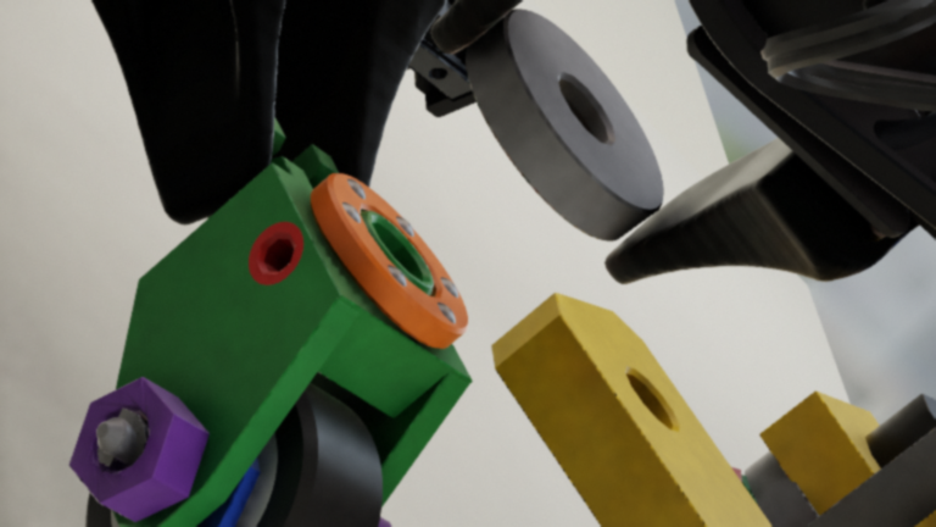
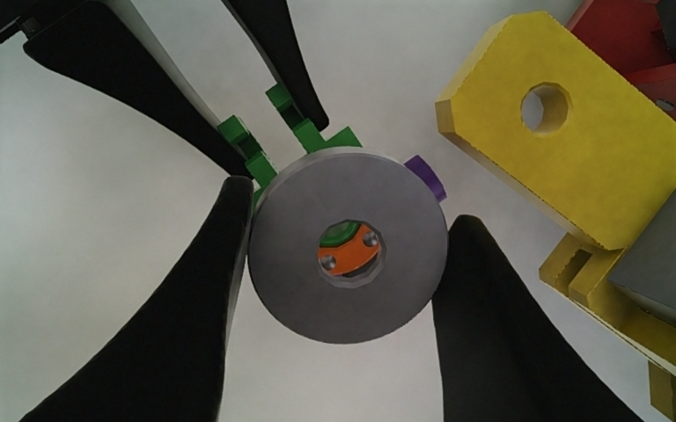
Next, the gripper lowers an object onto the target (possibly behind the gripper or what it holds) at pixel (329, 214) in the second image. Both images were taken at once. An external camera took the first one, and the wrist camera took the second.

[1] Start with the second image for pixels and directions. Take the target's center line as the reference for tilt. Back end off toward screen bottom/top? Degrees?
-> Toward screen bottom, 8°

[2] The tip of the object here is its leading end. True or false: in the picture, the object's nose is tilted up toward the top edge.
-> True

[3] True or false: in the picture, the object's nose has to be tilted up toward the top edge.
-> False

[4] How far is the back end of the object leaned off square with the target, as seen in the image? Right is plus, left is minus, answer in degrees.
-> 2°

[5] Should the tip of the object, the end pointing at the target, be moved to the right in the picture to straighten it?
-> Yes

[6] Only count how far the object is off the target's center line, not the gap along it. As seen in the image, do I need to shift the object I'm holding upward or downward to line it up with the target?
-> upward

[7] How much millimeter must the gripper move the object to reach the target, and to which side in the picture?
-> 1.3 mm to the left

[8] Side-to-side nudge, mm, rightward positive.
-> -1.3 mm

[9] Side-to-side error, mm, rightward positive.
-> 1.3 mm
